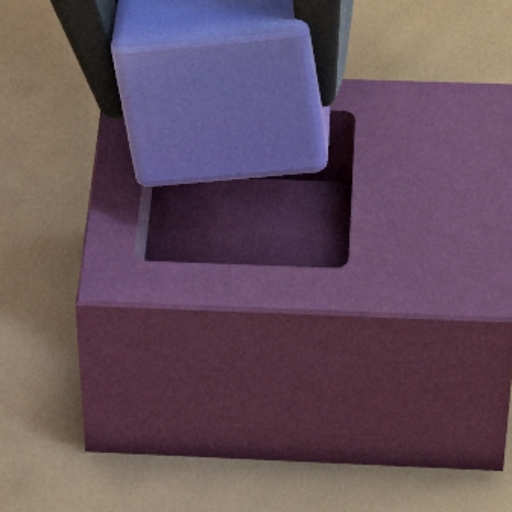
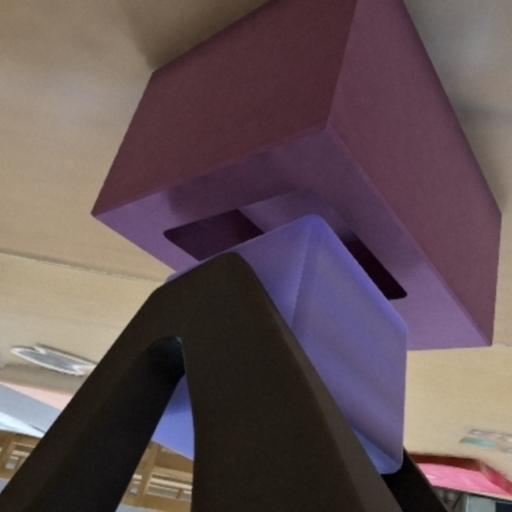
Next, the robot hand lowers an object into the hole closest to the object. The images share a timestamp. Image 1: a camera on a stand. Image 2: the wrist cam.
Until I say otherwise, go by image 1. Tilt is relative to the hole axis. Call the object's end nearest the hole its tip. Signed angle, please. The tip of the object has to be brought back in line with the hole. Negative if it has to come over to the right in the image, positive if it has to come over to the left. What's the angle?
7.4°
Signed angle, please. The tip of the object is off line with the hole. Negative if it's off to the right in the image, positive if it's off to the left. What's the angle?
-7.4°
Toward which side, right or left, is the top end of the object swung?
left
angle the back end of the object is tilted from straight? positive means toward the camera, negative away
-10.2°
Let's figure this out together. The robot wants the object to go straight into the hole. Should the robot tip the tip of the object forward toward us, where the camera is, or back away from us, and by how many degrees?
Back away from us, 10.2 degrees.
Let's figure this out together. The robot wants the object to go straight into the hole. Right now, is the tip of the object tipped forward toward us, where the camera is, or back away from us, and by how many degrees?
Forward toward us, 10.2 degrees.
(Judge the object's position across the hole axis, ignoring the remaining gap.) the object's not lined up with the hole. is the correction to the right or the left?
to the right
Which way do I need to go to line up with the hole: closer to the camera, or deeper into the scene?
Closer to the camera.
